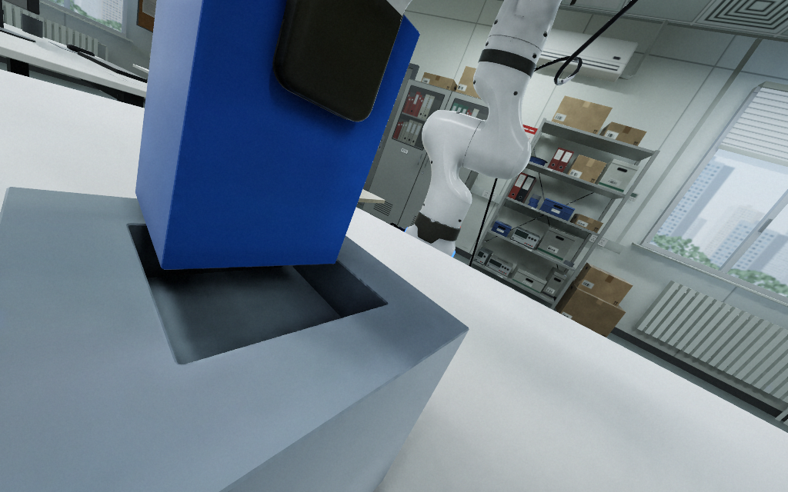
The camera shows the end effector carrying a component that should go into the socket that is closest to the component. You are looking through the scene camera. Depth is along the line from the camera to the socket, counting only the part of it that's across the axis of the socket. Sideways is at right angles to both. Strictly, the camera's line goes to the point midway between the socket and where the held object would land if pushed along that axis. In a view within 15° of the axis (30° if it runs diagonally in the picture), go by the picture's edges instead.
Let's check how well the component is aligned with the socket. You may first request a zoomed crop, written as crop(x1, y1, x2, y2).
crop(0, 20, 470, 490)
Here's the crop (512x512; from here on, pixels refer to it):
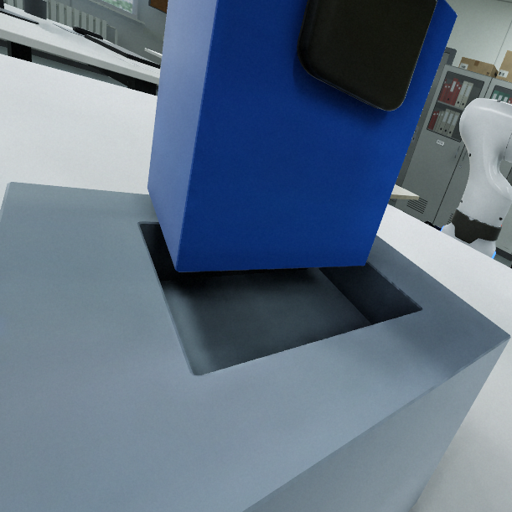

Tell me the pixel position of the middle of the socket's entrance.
[292, 269]

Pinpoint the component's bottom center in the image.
[262, 229]

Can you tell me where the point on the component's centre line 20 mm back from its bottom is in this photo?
[278, 163]

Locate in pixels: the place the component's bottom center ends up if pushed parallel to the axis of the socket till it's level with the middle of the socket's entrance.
[261, 235]

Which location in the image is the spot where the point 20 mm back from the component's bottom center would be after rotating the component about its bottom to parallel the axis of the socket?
[276, 163]

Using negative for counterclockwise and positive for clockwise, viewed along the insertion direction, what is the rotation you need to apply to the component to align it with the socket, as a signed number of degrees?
-2.0°

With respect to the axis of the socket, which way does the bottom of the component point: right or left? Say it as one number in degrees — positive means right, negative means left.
-1.3

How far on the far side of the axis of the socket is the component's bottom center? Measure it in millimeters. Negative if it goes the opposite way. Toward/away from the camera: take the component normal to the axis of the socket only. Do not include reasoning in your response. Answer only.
17.0

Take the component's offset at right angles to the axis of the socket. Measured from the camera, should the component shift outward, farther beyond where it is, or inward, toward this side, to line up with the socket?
Inward

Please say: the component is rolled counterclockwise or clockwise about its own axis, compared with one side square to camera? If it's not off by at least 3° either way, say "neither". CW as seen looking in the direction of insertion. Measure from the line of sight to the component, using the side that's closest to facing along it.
counterclockwise

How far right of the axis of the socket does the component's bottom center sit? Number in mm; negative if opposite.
-9.4

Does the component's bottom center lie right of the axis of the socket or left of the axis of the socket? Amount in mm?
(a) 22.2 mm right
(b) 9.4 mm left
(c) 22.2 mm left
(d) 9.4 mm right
b
